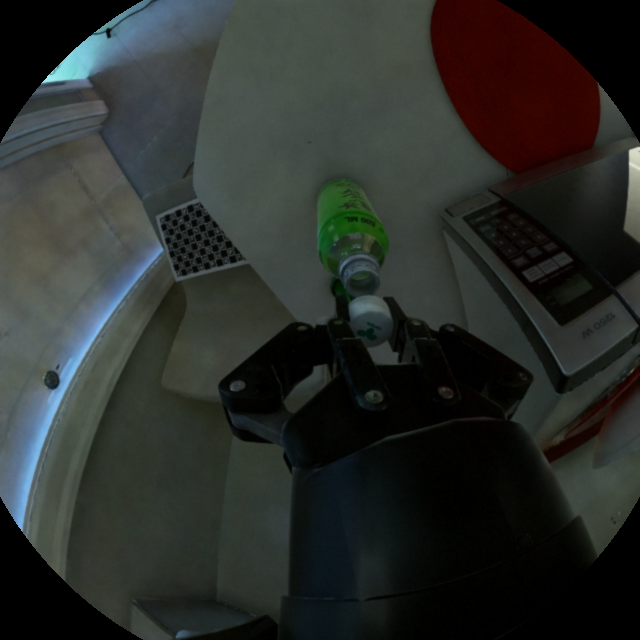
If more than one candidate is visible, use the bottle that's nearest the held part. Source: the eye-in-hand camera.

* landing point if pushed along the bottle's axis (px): (361, 289)
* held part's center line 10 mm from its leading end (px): (368, 323)
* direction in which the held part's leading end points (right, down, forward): [0.01, -0.61, 0.79]
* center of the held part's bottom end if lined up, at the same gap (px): (368, 309)
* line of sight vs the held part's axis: 37°
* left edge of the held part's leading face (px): (344, 318)
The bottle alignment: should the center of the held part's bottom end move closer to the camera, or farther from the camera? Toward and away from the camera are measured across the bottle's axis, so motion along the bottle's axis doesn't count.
closer
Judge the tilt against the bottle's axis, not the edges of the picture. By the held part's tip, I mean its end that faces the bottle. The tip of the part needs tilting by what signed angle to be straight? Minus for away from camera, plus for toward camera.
+6°
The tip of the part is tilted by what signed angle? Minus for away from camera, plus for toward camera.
-6°
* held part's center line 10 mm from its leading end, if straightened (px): (368, 324)
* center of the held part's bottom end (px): (366, 313)
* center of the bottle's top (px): (362, 285)
